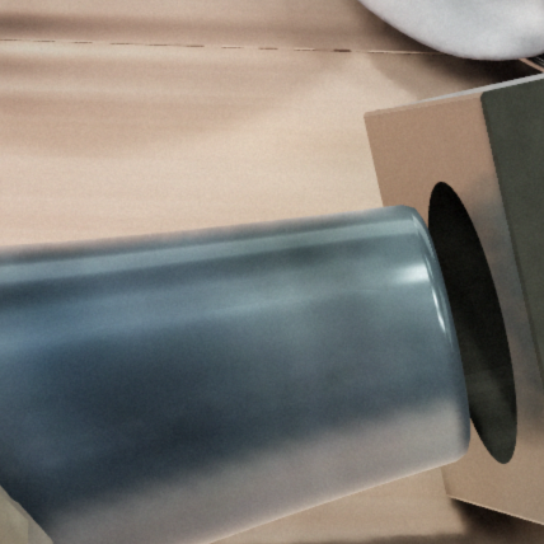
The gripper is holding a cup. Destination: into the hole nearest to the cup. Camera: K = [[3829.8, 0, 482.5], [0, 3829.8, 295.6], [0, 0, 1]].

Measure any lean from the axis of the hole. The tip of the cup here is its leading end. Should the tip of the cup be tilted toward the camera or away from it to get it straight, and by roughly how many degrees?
Away from the camera, 6.5°
